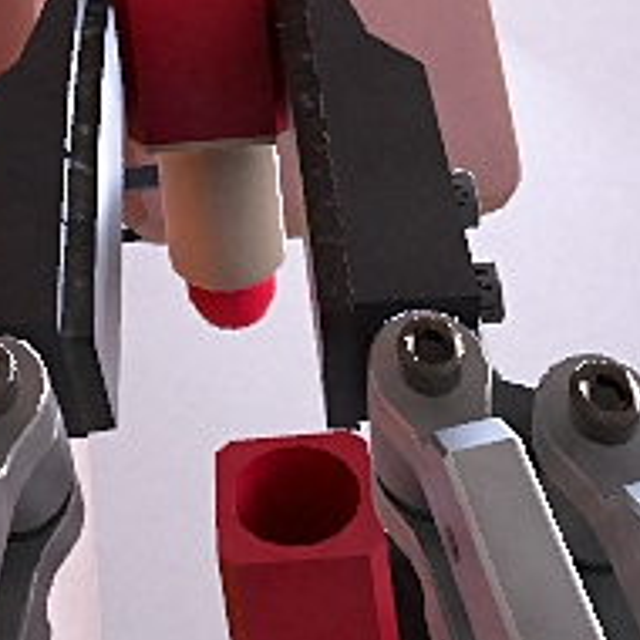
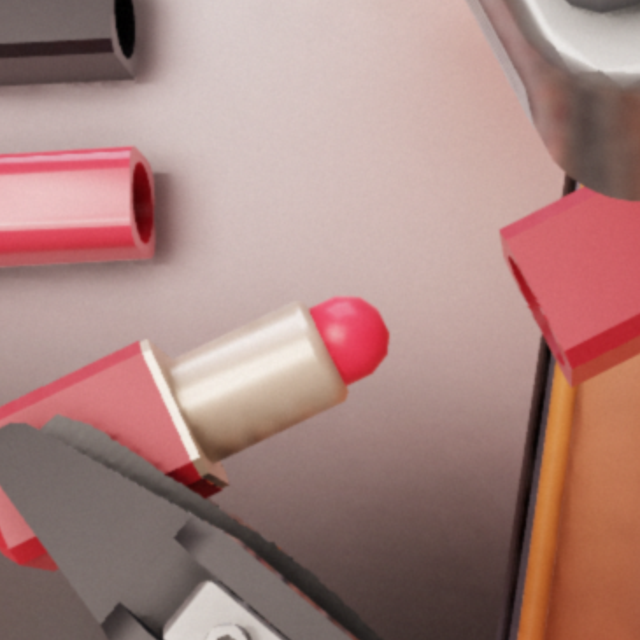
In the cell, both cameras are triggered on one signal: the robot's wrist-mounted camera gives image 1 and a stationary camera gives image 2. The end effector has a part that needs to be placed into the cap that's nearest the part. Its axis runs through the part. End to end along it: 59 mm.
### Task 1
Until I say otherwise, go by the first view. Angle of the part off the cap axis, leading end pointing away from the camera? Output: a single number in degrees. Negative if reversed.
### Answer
-1
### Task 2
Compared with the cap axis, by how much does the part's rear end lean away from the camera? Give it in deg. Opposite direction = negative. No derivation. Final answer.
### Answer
1
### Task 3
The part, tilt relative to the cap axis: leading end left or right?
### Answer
Left
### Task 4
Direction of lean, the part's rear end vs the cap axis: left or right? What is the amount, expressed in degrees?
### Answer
Right, 2°
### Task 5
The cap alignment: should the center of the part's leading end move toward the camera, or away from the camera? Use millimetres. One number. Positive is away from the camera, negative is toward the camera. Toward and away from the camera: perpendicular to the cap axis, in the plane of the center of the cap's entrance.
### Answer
-10
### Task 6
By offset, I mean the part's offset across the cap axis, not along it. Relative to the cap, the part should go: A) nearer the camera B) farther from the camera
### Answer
A
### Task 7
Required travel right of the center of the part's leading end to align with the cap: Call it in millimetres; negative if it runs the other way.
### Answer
5
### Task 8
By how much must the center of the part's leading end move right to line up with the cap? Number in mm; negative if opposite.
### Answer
5
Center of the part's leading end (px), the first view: (235, 318)
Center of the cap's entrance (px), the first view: (295, 493)
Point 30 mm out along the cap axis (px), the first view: (265, 281)
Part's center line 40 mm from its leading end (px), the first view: (203, 35)
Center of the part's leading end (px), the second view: (383, 320)
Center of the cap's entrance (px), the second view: (536, 311)
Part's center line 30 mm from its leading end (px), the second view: (186, 415)
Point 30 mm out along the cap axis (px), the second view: (335, 412)
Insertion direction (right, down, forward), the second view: [0.89, -0.45, -0.04]
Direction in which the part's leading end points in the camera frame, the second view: [0.90, -0.43, -0.01]
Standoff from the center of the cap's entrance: 19 mm
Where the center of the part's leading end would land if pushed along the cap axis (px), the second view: (506, 258)
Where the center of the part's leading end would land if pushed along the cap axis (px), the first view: (253, 443)
